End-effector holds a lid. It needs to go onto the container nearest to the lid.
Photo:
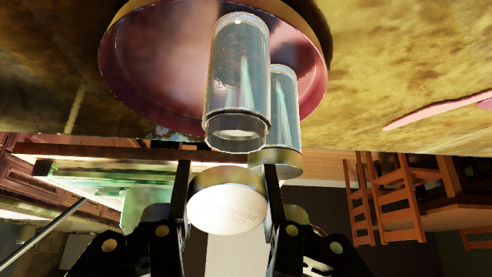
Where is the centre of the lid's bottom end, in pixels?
(227, 193)
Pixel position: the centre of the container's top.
(235, 142)
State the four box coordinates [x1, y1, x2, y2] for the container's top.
[204, 128, 266, 153]
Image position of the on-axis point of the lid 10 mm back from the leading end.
(227, 208)
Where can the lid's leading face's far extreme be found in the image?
(227, 217)
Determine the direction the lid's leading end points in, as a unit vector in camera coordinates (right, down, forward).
[-0.06, -0.61, 0.79]
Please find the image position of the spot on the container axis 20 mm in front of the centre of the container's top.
(234, 174)
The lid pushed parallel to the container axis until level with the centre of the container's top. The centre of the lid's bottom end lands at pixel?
(230, 141)
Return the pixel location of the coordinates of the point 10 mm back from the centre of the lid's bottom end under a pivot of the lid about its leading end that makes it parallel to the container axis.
(226, 211)
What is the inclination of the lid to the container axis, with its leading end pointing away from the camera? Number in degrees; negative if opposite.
+27.9
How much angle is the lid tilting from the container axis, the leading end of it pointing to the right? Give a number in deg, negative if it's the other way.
-3.0
